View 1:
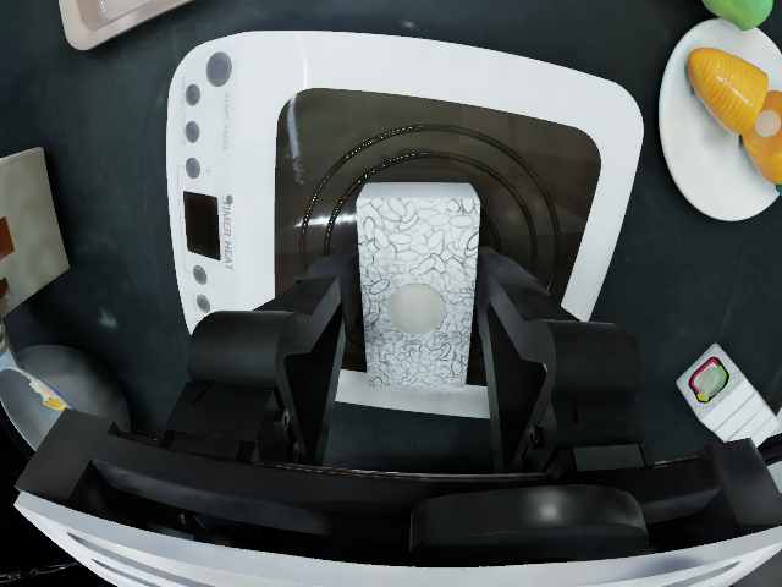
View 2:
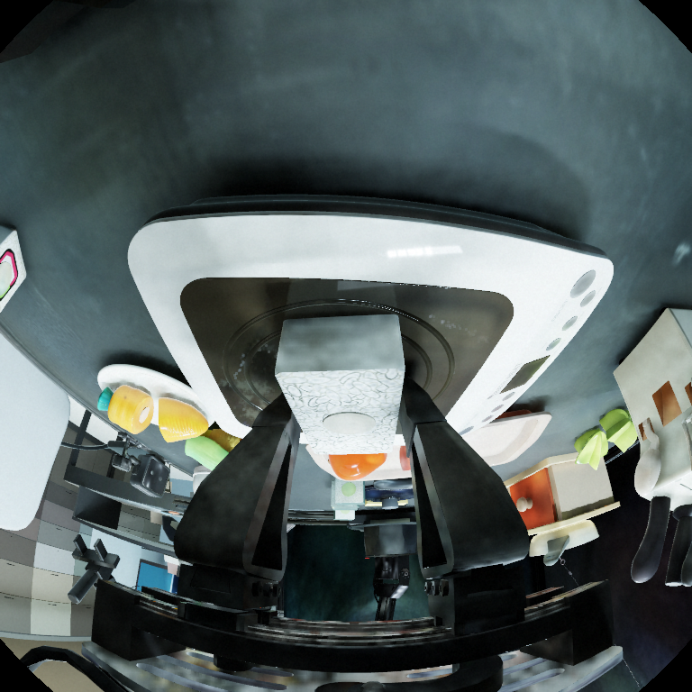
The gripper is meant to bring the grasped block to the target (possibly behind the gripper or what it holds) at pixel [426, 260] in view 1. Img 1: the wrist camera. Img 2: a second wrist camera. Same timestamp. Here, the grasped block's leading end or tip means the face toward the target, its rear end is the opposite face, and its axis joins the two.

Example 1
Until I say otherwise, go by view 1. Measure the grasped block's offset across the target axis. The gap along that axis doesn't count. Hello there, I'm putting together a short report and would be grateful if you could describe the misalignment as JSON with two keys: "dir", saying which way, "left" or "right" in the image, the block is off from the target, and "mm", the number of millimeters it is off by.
{"dir": "left", "mm": 3.0}
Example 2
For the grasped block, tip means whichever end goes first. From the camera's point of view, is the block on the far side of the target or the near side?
The far side
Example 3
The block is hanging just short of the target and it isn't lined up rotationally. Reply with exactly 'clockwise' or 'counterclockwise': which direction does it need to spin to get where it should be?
clockwise
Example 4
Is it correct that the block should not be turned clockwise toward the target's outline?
No
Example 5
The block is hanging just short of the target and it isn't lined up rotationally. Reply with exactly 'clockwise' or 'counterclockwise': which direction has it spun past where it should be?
counterclockwise
